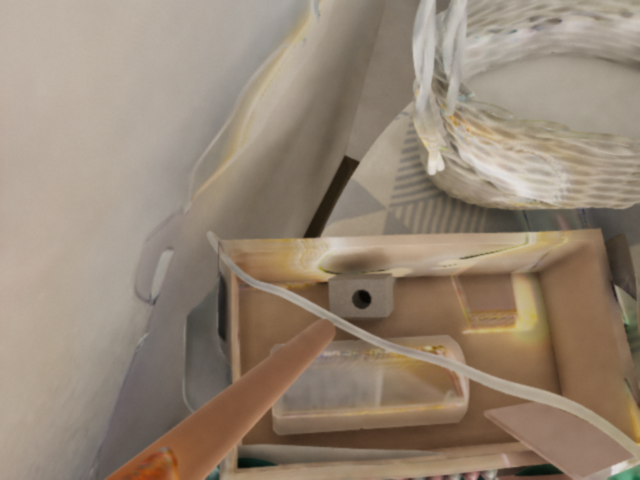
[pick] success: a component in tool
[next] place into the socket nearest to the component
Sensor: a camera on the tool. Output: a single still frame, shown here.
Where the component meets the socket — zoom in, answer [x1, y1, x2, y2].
[260, 250, 390, 380]
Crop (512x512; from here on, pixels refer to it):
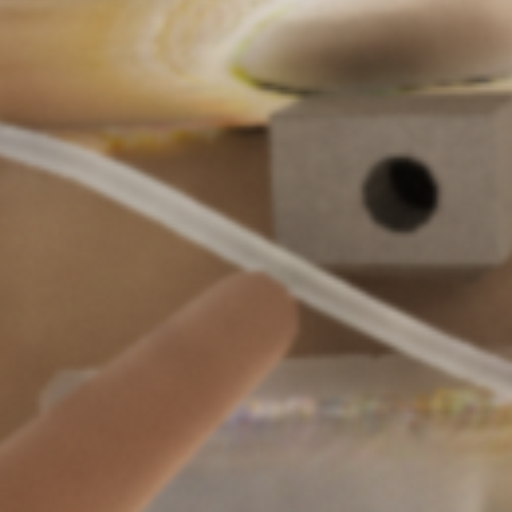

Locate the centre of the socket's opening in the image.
[399, 194]

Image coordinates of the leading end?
[250, 318]

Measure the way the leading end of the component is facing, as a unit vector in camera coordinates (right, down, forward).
[0.18, 0.00, 0.98]

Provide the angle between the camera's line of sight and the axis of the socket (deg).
15 degrees

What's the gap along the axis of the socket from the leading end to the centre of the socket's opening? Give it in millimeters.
90 mm

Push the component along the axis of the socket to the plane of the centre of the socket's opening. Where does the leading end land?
[431, 173]

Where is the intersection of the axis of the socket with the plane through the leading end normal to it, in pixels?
[207, 346]

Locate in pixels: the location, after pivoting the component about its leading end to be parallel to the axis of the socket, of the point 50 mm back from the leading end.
[67, 465]

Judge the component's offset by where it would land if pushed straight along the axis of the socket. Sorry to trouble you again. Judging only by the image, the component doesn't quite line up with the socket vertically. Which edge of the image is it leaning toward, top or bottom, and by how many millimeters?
Top, 3 mm

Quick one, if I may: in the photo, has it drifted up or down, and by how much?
Up, 3 mm

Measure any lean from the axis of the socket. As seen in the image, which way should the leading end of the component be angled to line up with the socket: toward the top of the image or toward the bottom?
top

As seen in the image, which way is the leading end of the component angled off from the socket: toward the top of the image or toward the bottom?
bottom

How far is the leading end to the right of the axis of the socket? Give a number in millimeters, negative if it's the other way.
4

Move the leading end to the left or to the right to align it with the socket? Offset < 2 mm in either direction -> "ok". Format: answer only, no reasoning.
Left

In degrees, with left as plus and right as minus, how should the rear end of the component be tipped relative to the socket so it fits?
+6°

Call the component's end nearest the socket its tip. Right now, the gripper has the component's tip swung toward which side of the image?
Left

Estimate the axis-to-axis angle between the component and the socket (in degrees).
7 degrees
